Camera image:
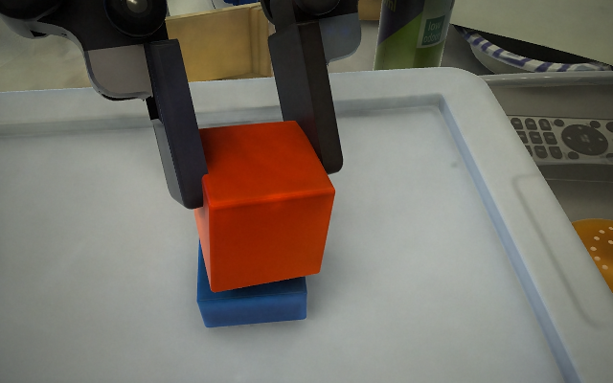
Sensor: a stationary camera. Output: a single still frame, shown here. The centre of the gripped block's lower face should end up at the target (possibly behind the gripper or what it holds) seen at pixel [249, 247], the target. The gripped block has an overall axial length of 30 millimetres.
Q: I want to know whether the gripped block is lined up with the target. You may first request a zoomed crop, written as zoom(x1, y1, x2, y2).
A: zoom(110, 40, 410, 340)
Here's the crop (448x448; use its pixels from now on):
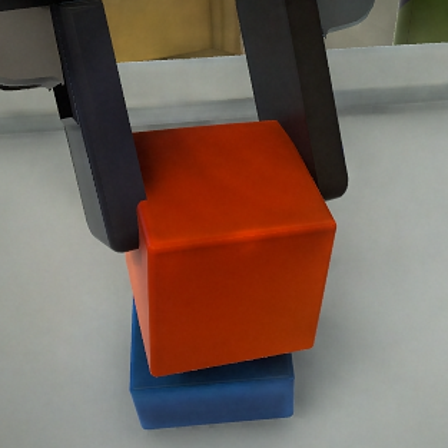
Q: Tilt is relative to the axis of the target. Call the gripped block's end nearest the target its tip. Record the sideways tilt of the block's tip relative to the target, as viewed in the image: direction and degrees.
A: Left, 7°
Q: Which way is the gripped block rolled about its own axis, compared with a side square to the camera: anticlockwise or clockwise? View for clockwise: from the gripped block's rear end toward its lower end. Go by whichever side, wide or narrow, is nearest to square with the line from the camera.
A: Anticlockwise
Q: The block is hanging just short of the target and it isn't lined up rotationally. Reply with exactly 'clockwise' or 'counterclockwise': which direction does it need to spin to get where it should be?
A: clockwise
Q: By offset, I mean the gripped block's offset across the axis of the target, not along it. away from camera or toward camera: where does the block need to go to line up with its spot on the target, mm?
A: away from camera, 2.9 mm
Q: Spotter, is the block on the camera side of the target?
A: Yes
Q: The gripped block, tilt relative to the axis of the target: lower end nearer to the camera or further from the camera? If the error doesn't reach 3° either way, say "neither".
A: Nearer
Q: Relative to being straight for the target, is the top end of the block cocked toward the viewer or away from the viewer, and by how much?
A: Away from the viewer, 7°
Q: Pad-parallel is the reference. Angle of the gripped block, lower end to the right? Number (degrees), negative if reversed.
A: -3
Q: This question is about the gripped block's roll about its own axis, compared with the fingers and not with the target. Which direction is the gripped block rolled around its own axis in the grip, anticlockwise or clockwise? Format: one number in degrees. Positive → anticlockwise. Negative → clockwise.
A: -8
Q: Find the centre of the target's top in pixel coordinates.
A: [208, 309]
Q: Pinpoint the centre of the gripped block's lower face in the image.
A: [215, 303]
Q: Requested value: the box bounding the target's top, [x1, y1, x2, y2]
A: [128, 238, 295, 393]
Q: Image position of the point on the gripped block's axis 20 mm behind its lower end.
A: [220, 221]
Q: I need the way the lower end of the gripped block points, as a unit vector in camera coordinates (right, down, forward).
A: [-0.11, 0.75, 0.65]
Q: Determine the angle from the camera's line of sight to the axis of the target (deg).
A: 35
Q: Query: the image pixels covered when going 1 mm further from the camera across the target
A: 4.3
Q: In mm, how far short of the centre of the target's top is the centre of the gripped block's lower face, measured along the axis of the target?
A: 6.0 mm
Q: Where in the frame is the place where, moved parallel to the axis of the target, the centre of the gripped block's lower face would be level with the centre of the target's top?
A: [217, 321]
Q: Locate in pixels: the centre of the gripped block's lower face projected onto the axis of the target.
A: [206, 291]
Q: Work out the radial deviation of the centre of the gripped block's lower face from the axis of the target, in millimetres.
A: 3.2
